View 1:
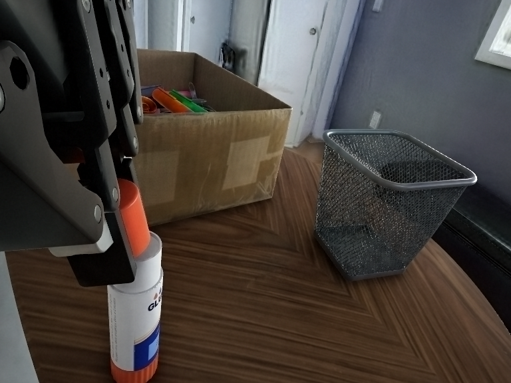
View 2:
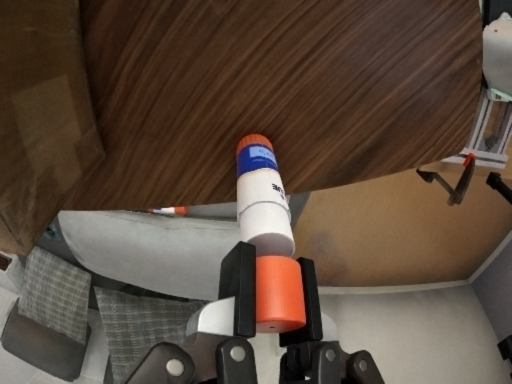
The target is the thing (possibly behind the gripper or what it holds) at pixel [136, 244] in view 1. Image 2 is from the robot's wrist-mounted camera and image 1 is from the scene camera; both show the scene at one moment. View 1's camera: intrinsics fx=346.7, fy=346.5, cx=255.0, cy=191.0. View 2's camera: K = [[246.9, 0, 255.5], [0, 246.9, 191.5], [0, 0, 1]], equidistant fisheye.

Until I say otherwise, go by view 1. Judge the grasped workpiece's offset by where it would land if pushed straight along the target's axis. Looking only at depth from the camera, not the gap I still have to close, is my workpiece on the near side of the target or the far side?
It's on the near side.
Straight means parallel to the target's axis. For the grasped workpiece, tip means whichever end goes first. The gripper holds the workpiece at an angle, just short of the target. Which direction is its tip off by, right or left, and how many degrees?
Right, 12 degrees
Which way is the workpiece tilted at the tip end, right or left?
Right
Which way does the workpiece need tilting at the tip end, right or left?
Left
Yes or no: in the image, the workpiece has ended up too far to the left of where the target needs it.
Yes
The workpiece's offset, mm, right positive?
-7 mm
